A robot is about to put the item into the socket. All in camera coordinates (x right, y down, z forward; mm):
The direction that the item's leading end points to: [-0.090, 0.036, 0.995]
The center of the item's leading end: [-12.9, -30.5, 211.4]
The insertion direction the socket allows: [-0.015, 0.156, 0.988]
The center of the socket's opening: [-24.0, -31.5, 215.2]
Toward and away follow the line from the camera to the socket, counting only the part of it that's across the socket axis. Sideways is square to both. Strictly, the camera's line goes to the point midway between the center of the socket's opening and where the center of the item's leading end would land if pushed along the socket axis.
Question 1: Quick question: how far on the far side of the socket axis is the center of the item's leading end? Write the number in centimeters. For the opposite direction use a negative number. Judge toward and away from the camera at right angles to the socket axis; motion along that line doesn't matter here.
-0.41
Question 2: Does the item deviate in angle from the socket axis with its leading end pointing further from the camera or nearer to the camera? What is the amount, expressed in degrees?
further, 7.7 degrees
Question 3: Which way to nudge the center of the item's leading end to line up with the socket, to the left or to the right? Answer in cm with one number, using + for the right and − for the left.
-1.04
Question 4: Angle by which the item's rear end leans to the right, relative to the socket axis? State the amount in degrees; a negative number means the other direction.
2.6
